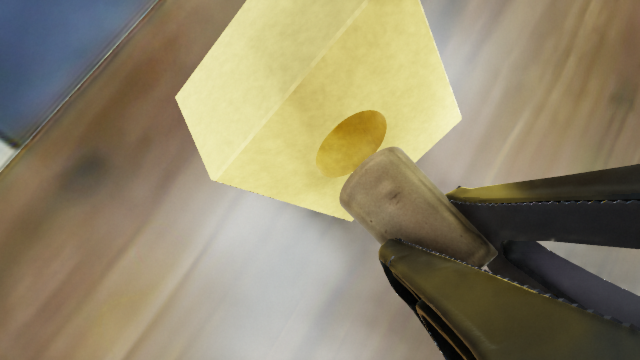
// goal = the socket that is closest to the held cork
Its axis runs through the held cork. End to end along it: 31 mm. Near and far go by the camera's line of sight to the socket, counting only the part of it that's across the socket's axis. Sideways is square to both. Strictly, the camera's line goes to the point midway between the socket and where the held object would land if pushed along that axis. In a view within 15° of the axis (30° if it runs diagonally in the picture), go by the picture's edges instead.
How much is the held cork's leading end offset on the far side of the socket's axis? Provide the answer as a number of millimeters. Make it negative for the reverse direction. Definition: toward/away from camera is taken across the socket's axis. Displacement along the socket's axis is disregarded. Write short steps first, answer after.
Leading end at (371, 178), socket at (352, 146)
Gap along the axis ≈ 12.4 mm
Pushed straight in, it lands at (345, 148)
Its miss has a component of 3.1 px to the near side
Scale that way ≈ 2.0 px/mm
Offset = 3.1 / 2.0 = 1.6 mm
=> -1.6

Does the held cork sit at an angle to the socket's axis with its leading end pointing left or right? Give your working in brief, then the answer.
Leading end at (371, 178)
20 mm back along its center line: (430, 237)
If it were straight, that would be at (425, 240)
The difference has a component of 5.3 px right
At about 4.6 px/mm, that's 5.3 / 4.6 = 1.2 mm
Its tail end leans asin(1.2 / 20) = 3° that way, so its leading end points left
=> left

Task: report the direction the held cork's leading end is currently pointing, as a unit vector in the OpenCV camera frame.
[-0.55, -0.65, 0.52]
